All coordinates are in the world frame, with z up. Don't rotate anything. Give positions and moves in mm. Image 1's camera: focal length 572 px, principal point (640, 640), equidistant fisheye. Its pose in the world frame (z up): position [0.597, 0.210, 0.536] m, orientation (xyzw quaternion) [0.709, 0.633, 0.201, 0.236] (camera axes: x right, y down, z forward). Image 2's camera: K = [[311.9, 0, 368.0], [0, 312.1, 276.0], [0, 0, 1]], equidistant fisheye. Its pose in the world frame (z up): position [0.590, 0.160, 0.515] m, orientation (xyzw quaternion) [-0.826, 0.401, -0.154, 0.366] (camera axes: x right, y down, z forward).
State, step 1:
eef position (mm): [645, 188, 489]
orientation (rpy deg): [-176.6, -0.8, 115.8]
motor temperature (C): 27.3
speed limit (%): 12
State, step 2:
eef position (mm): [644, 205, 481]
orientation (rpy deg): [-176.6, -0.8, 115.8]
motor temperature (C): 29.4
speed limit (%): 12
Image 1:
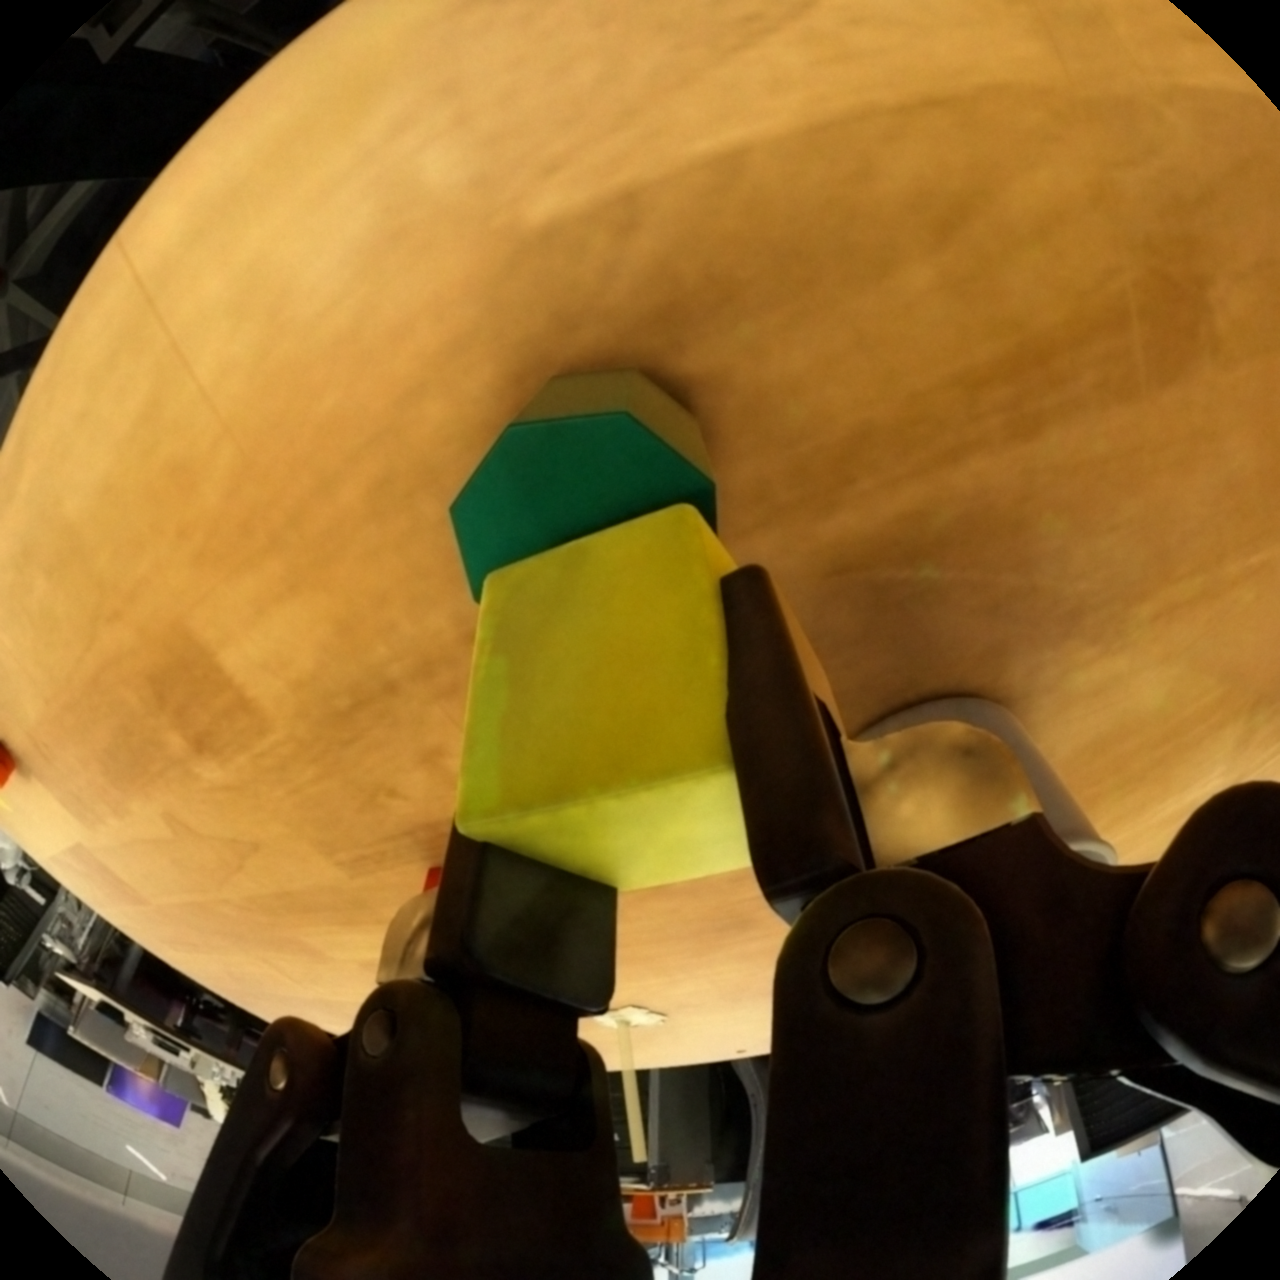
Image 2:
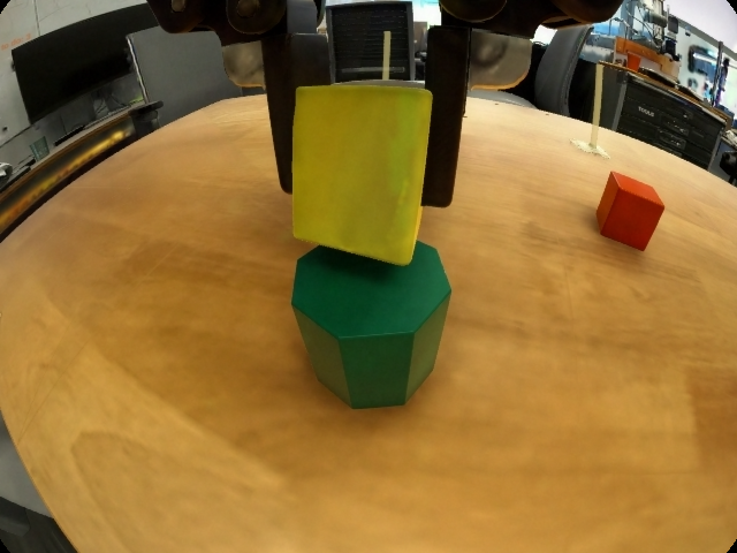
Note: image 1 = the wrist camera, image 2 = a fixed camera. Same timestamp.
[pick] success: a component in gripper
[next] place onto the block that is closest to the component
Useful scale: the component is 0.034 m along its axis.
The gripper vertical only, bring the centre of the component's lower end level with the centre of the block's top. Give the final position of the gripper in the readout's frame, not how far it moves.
[644, 205, 475]

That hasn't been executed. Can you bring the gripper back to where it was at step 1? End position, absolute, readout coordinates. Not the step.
[645, 188, 489]
